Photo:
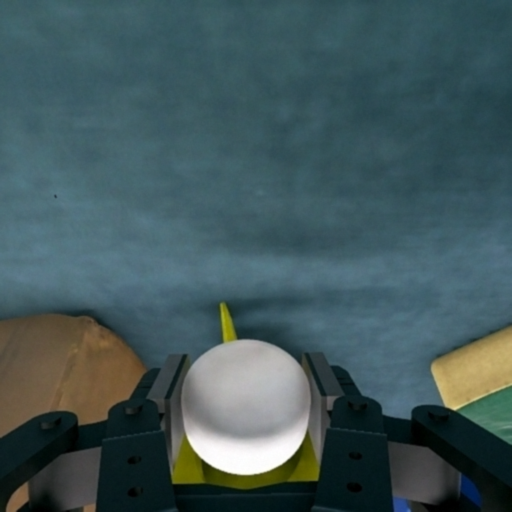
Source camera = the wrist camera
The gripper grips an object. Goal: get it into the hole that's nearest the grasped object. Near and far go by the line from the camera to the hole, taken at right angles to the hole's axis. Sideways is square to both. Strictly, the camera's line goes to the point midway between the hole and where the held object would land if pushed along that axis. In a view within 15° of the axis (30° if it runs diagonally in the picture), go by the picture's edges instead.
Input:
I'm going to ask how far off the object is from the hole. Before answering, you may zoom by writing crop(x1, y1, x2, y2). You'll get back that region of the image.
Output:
crop(150, 242, 420, 512)
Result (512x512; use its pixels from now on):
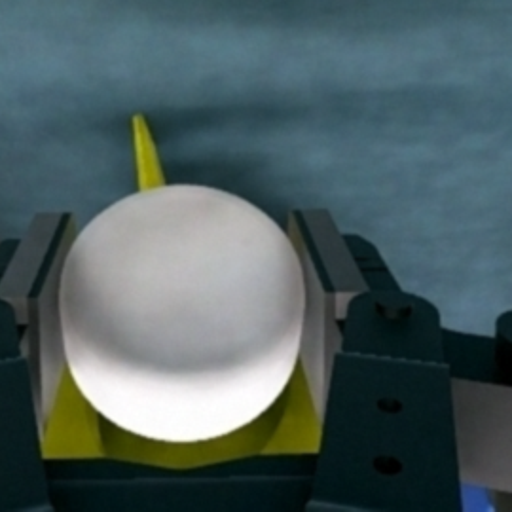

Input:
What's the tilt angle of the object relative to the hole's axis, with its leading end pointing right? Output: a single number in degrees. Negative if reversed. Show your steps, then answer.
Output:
Leading end at [182, 322]
10 mm back along its center line: [182, 289]
If it were straight, that would be at [168, 294]
The difference has a component of 14.6 px right
At about 6.06 px/mm, that's 14.6 / 6.06 = 2.4 mm
Its back end leans asin(2.4 / 10) = 14° that way, so its leading end points left
Answer: -14

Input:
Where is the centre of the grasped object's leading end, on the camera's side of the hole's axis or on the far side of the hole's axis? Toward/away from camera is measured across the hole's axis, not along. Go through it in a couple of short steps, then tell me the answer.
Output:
Leading end at [182, 322], hole at [185, 375]
Gap along the axis ≈ 24.9 mm
Pushed straight in, it lands at [211, 383]
Its miss has a component of 20.1 px towards the camera
Scale that way ≈ 4.84 px/mm
Offset = 20.1 / 4.84 = 4.2 mm
Answer: camera's side

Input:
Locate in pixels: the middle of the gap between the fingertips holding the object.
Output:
[182, 272]

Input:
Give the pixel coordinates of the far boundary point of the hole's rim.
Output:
[145, 293]

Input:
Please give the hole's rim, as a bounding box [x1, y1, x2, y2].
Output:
[84, 278, 291, 491]

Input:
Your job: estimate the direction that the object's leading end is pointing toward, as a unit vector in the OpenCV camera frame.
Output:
[-0.02, 0.78, 0.62]

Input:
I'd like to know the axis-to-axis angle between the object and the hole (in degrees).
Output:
14 deg
